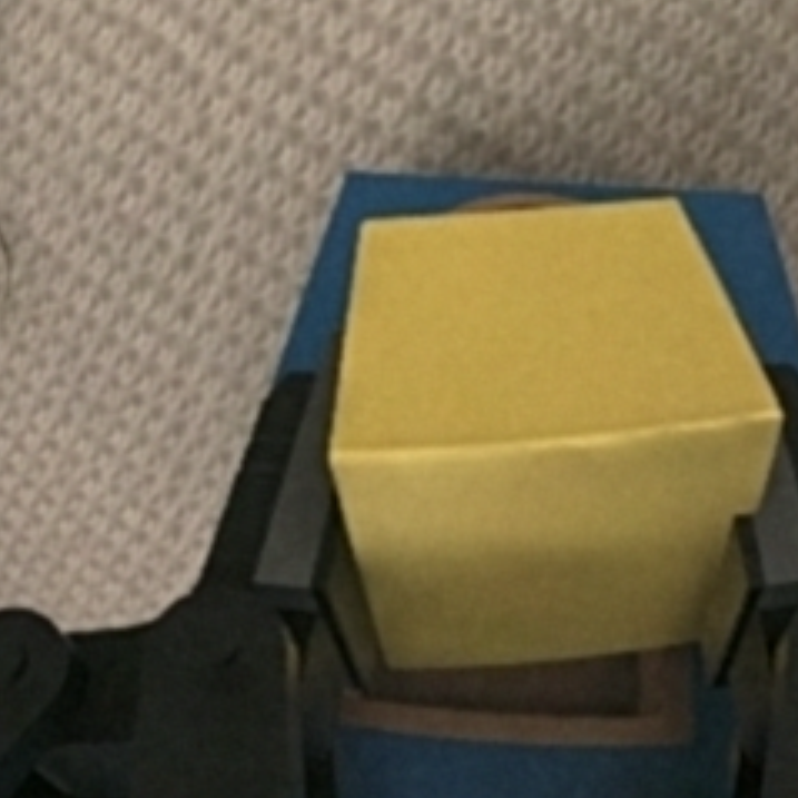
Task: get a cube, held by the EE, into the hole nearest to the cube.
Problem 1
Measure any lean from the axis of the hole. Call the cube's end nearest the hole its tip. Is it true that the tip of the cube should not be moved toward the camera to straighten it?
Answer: Yes
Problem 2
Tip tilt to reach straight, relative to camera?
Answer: 7.5° away from the camera.
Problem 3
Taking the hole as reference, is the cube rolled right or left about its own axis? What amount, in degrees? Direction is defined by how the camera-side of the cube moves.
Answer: 7.7° right
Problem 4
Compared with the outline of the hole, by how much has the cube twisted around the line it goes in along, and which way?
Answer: Anticlockwise, 7.7°.
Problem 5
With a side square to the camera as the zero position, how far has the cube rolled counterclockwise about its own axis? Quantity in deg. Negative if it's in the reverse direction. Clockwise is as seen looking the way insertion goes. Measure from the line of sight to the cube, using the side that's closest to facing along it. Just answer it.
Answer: 5.7
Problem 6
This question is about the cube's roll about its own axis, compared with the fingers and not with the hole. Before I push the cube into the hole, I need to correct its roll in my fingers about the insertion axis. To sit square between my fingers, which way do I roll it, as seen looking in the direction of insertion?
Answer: Clockwise
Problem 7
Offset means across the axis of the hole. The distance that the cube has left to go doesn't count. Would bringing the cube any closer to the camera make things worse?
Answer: No
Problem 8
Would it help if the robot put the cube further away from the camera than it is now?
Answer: No
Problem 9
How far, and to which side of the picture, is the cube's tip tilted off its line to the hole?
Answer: 4.7° to the right
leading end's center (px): (540, 535)
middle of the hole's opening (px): (512, 578)
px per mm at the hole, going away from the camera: 6.9
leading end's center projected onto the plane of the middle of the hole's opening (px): (536, 559)
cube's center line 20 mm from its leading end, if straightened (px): (553, 444)
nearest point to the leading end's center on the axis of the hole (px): (515, 554)
